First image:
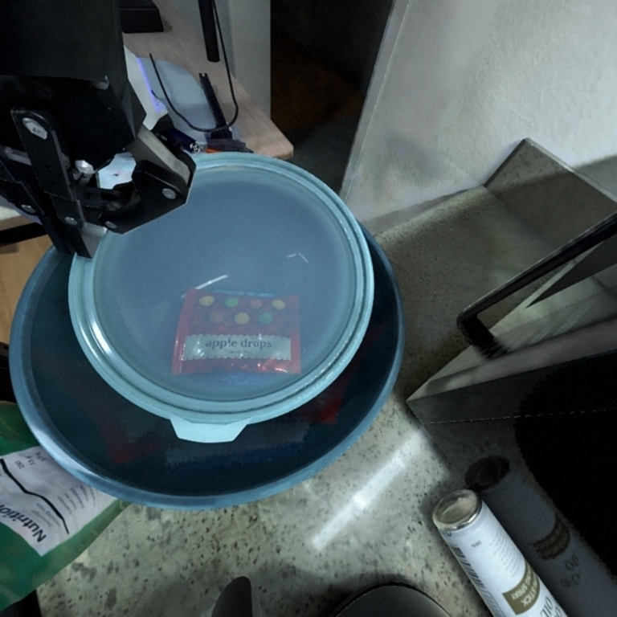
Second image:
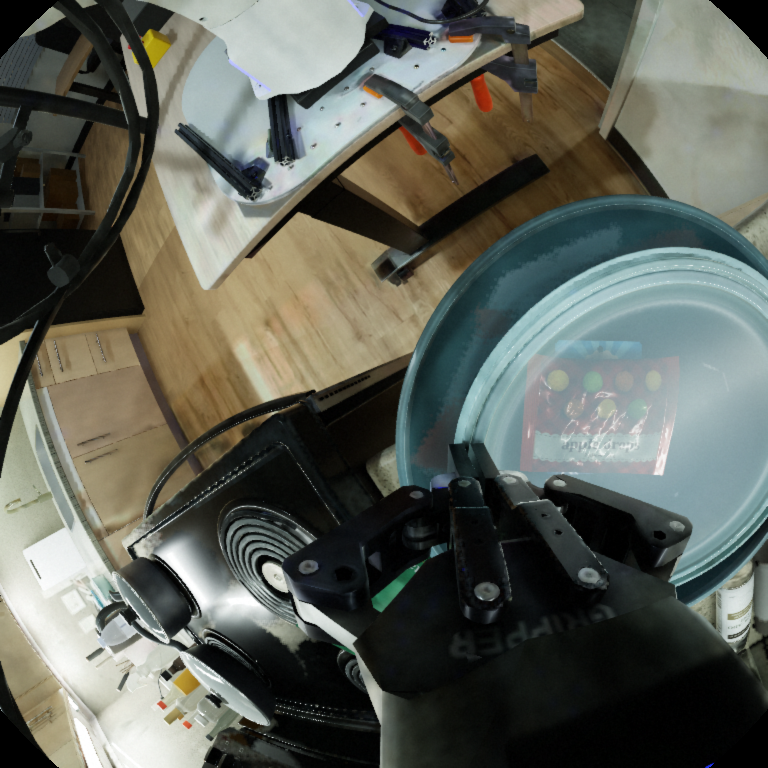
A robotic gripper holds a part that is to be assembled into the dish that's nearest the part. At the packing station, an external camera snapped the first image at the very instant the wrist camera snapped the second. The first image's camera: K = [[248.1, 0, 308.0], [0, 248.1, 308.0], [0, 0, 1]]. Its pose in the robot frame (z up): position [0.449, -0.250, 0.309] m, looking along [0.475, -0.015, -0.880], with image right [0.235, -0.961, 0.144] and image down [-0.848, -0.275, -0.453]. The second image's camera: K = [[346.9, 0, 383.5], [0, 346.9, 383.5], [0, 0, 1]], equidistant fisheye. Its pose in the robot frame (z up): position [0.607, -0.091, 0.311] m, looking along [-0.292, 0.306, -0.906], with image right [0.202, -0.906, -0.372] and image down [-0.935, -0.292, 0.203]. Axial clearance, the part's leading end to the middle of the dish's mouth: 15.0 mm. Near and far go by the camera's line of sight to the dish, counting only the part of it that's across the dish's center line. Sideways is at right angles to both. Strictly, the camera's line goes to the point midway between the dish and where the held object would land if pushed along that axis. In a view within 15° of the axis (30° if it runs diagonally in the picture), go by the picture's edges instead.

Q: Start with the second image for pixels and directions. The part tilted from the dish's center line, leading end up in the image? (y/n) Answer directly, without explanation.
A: yes
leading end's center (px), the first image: x=233, y=277
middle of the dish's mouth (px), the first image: x=235, y=287
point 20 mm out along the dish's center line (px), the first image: x=232, y=273
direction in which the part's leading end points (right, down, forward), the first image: [-0.15, 0.28, 0.95]
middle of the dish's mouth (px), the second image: x=639, y=463
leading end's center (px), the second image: x=647, y=474
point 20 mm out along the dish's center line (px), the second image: x=650, y=478
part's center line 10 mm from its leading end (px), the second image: x=652, y=486
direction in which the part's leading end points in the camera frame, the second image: [0.36, -0.38, 0.85]
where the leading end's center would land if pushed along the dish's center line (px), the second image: x=640, y=463
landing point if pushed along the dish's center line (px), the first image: x=235, y=287
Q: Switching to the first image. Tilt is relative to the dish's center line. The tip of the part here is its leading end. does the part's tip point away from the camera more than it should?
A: yes
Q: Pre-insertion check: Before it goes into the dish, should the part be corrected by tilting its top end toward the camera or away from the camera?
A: Its top end should be tilted 10° away from the camera.
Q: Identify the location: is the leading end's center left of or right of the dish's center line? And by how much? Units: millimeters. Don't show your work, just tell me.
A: right, 0.1 mm
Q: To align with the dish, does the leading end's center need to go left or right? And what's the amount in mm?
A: left, 0.1 mm
